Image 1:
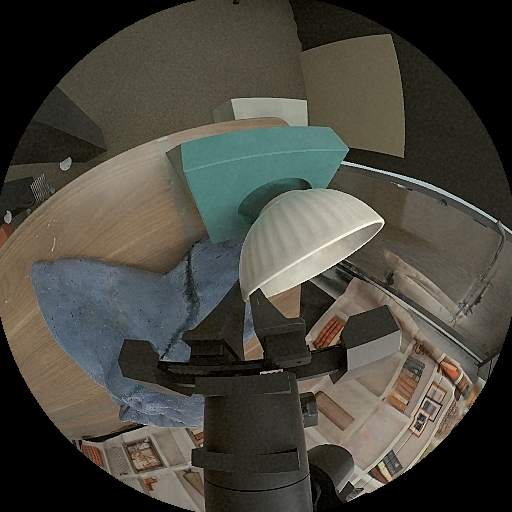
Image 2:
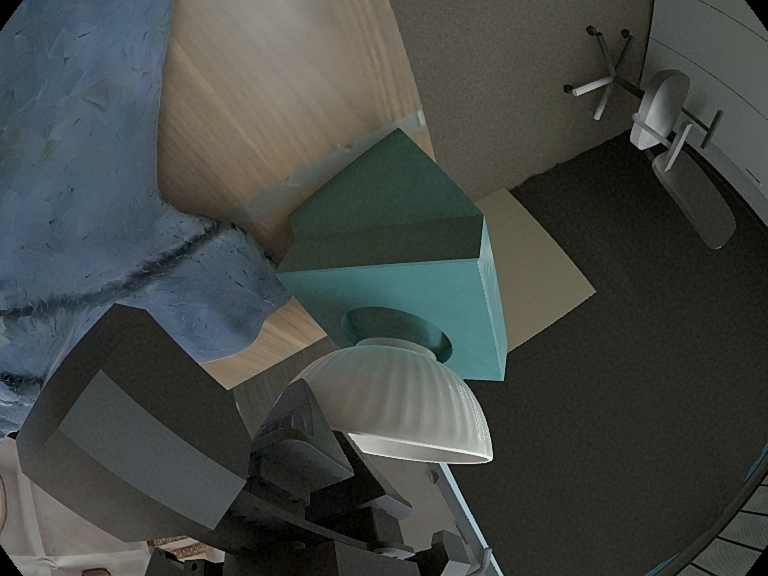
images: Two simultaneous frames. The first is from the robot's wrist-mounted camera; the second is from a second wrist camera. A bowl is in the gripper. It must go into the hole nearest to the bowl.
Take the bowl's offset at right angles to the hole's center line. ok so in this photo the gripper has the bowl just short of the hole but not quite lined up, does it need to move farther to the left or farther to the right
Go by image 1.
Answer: farther to the left
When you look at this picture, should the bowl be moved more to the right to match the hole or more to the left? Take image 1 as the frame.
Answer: left
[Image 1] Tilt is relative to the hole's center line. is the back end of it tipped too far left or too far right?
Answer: right
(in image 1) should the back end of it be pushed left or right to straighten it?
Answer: left
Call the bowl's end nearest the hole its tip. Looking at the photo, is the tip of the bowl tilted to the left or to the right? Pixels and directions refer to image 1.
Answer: To the left.
